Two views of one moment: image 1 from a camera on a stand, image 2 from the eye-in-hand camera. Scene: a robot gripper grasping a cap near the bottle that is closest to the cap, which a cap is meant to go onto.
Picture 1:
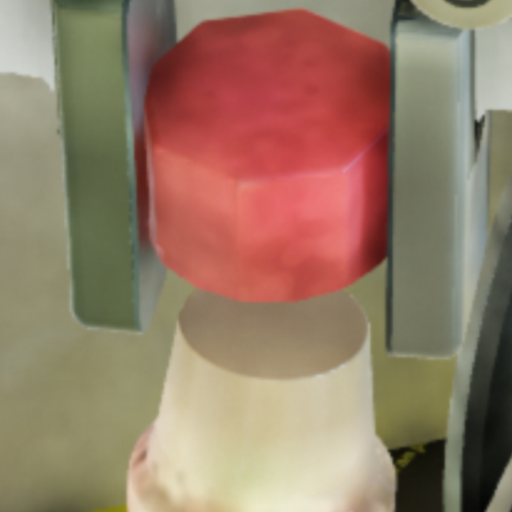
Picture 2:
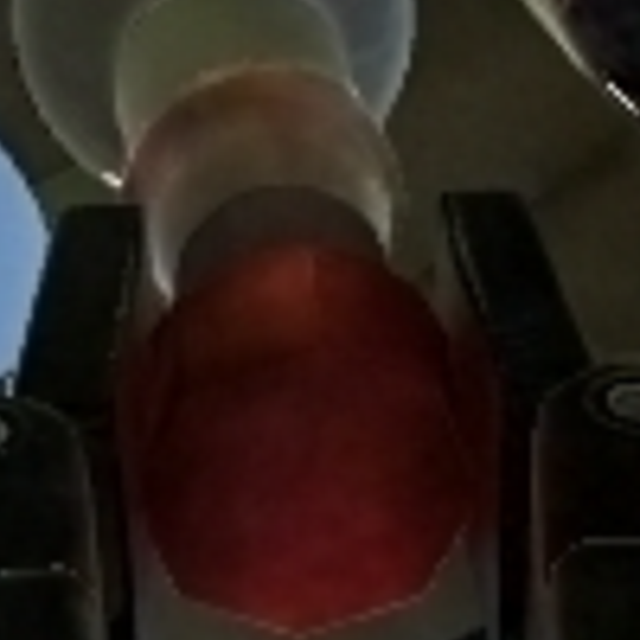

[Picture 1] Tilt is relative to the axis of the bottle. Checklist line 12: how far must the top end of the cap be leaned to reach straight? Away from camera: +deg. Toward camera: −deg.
6.7°

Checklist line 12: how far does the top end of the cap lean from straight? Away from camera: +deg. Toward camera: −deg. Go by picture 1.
-6.7°

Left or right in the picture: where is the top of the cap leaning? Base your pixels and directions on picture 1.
Left

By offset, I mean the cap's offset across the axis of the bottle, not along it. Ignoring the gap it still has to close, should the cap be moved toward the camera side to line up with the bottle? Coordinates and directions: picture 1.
No

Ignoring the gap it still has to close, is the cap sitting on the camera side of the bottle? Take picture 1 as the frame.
Yes

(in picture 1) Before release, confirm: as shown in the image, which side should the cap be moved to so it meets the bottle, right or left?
Right

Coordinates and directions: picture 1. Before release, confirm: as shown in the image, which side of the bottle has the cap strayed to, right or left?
Left
